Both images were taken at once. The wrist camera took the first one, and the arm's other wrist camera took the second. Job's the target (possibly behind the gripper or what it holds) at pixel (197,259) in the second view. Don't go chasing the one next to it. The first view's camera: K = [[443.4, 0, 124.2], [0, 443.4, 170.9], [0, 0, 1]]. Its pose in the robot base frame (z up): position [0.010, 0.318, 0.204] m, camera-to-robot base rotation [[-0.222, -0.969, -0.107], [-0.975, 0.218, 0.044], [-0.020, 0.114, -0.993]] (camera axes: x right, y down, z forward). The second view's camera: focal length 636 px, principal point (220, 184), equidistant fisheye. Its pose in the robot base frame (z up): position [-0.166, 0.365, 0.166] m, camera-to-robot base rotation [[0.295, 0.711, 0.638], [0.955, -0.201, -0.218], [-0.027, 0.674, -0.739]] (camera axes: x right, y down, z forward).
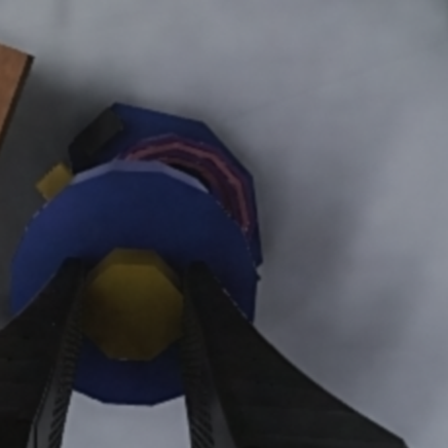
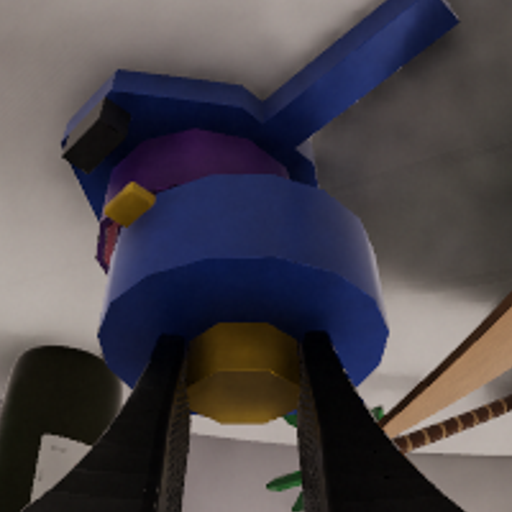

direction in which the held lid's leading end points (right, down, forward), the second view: [0.02, -0.66, 0.75]
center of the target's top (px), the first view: (172, 219)
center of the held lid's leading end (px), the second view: (243, 272)
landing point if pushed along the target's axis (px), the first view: (133, 248)
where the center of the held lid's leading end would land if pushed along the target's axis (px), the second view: (243, 231)
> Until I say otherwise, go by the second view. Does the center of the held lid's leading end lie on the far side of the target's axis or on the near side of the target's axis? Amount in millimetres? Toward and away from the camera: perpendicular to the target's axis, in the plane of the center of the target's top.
near side, 13 mm
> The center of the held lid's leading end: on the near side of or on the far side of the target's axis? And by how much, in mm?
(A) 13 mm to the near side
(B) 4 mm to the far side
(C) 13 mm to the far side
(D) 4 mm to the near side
A
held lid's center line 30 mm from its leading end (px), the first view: (132, 297)
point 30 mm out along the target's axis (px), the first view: (180, 240)
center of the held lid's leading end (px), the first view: (133, 261)
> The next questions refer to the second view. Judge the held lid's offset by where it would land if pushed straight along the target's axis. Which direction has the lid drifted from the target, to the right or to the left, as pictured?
It has drifted to the right.
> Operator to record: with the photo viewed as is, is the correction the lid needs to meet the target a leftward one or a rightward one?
Leftward
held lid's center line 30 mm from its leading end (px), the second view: (243, 365)
